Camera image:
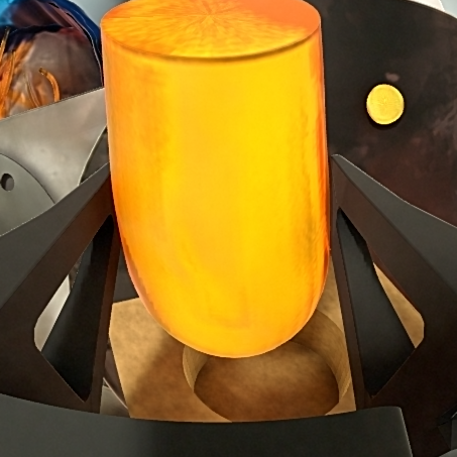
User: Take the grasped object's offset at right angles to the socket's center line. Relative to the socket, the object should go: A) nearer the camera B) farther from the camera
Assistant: A
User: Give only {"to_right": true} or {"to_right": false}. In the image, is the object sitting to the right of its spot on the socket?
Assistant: {"to_right": false}
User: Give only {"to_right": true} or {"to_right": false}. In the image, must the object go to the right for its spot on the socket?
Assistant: {"to_right": true}
